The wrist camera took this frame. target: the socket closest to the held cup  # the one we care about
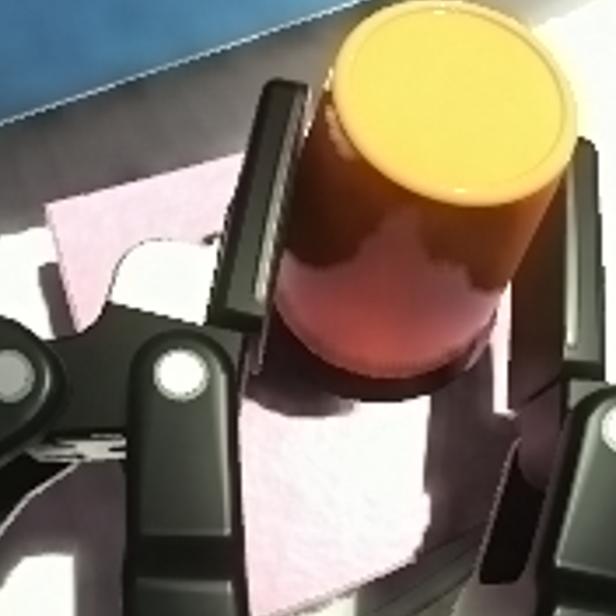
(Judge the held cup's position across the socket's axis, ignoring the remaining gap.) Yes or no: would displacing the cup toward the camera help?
Yes

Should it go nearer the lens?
Yes
